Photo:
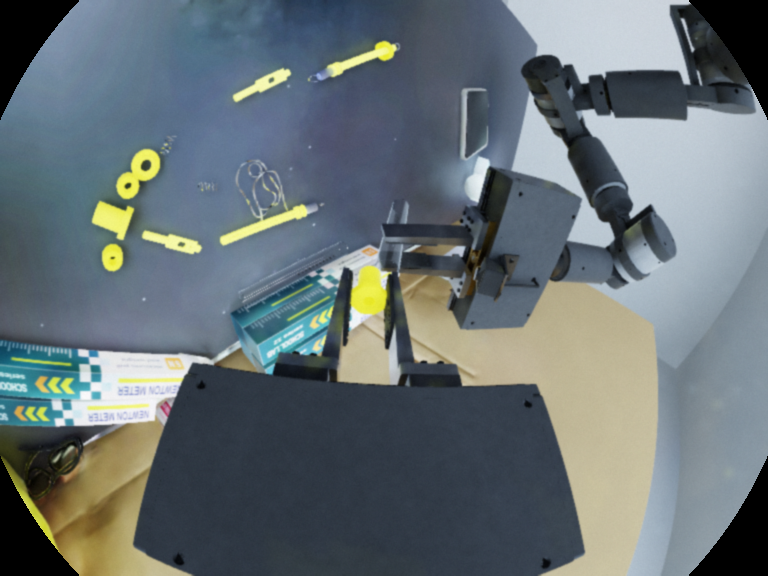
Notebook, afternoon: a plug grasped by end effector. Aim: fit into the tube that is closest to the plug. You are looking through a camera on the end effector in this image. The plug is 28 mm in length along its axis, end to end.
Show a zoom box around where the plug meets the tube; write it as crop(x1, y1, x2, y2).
crop(310, 230, 410, 330)
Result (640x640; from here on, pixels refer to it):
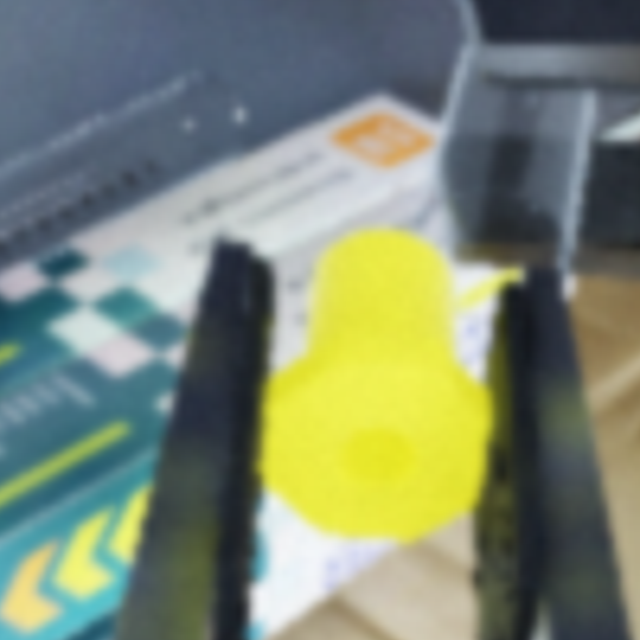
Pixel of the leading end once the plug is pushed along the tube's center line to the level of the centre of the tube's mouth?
(396, 241)
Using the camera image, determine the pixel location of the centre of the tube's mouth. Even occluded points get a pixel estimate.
(488, 258)
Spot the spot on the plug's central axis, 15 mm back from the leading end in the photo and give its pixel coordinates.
(379, 371)
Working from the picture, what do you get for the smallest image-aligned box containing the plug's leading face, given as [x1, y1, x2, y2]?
[310, 226, 455, 342]
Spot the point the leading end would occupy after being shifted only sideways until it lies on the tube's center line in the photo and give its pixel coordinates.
(478, 303)
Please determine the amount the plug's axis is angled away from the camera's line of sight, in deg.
37
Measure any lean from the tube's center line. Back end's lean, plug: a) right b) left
a
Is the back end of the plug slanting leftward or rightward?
It slants rightward.
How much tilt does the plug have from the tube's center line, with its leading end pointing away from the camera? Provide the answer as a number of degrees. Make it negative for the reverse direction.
-2
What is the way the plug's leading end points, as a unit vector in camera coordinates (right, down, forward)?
[-0.02, -0.64, 0.77]
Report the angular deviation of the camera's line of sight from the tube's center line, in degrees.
33
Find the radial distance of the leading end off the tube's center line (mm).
10.8
